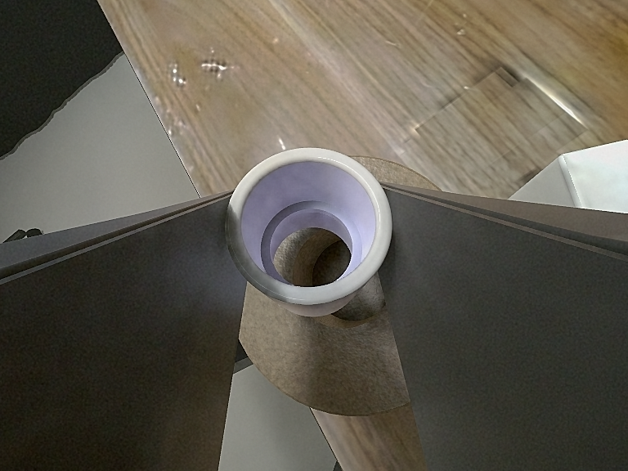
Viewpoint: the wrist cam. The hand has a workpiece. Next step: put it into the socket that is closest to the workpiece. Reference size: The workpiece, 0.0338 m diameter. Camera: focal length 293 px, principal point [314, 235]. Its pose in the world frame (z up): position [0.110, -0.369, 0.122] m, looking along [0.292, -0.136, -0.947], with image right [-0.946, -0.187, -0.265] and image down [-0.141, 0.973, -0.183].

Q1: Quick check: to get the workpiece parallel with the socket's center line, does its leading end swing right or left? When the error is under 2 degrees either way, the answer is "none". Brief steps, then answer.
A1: Leading end at [313, 265]
30 mm back along its center line: [310, 239]
If it were straight, that would be at [280, 255]
The difference has a component of 28.6 px right
At about 3.91 px/mm, that's 28.6 / 3.91 = 7.3 mm
Its rear end leans asin(7.3 / 30) = 14° that way, so its leading end points left
Answer: Right

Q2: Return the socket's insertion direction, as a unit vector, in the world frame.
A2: [0.00, 0.00, -1.00]

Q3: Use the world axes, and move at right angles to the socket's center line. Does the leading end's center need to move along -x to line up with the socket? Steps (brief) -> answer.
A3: Move right ≈ 8.5 mm, along [-0.98, -0.19, 0.00]
Move down in the image ≈ 3.1 mm, along [-0.19, 0.98, 0.00]
x: 8.5 × -0.98 + 3.1 × -0.19 = -8.9 mm
Answer: Yes

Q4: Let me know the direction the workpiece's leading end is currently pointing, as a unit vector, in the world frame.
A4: [0.21, 0.17, -0.96]

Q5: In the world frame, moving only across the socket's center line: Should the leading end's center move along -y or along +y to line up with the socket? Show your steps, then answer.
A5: Move right ≈ 8.5 mm, along [-0.98, -0.19, 0.00]
Move down in the image ≈ 3.1 mm, along [-0.19, 0.98, 0.00]
y: 8.5 × -0.19 + 3.1 × 0.98 = 1.4 mm
Answer: +y

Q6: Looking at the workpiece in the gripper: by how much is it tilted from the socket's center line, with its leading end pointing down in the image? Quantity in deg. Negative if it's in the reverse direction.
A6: 7

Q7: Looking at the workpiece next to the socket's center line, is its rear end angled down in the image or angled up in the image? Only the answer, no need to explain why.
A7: Up

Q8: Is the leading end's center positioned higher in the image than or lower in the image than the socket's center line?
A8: Higher

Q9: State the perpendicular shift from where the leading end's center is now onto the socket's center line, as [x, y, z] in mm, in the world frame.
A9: [-9.0, 1.4, 0.0]
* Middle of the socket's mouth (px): [340, 275]
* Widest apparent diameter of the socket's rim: 103 px
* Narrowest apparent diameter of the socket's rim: 100 px
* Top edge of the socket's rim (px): [339, 225]
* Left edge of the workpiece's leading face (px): [264, 264]
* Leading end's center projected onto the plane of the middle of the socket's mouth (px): [316, 266]
